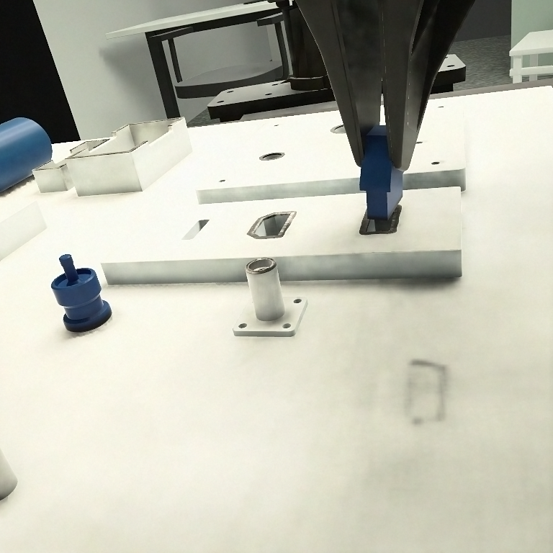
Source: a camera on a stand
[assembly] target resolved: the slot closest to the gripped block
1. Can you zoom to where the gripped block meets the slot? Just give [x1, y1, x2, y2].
[290, 100, 480, 290]
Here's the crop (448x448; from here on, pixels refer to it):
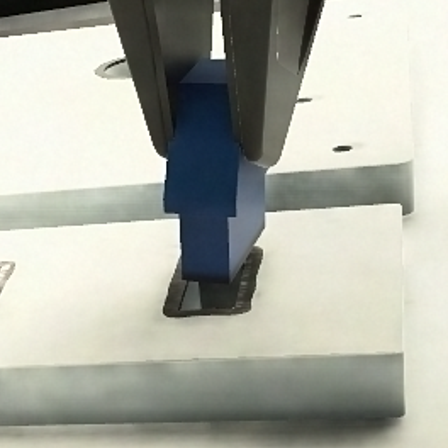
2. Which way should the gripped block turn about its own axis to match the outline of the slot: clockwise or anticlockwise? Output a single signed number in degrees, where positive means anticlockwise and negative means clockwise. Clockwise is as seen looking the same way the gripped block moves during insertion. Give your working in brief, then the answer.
Across its bottom, its midline runs from (201, 251) to (248, 254)
Matched to the slot, that would run from (201, 253) to (249, 252)
So it's rolled about 10° clockwise
=> 10
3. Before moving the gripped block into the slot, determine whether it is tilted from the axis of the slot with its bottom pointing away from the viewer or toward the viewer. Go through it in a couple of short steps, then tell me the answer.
If it were straight, the gripped block would be seen about 68° from end-on
It's seen about 65° from end-on
Its top leans 68 - 65 = 3° toward the viewer, so its bottom points away from the viewer
=> Away
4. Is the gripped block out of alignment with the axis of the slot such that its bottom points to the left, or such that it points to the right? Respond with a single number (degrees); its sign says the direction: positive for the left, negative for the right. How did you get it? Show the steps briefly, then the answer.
Bottom at (225, 252)
20 mm back along its center line: (220, 111)
If it were straight, that would be at (211, 109)
The difference has a component of 8.4 px to the right
At about 7.91 px/mm, that's 8.4 / 7.91 = 1.1 mm
Its top leans asin(1.1 / 20) = 3° that way, so its bottom points to the left
=> 3
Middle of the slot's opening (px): (214, 279)
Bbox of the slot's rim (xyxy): [177, 250, 248, 310]
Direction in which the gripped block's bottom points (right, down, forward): [0.13, 0.85, 0.52]
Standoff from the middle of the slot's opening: 3.0 mm
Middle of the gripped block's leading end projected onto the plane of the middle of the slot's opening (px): (226, 272)
